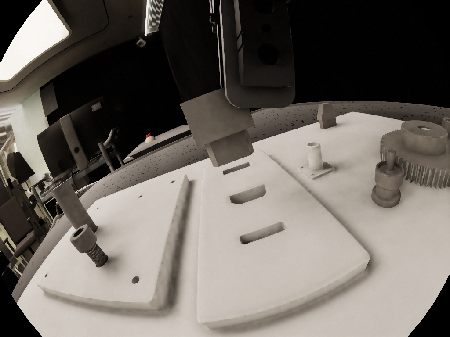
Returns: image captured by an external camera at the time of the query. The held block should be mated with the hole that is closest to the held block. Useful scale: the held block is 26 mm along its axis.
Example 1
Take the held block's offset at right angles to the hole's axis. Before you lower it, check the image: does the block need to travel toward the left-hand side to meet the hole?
No

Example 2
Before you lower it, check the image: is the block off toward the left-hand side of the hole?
Yes

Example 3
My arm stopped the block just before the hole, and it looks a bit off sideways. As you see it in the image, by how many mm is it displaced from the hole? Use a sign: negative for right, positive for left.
+2 mm

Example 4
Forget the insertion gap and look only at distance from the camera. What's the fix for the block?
Move it away from the camera.
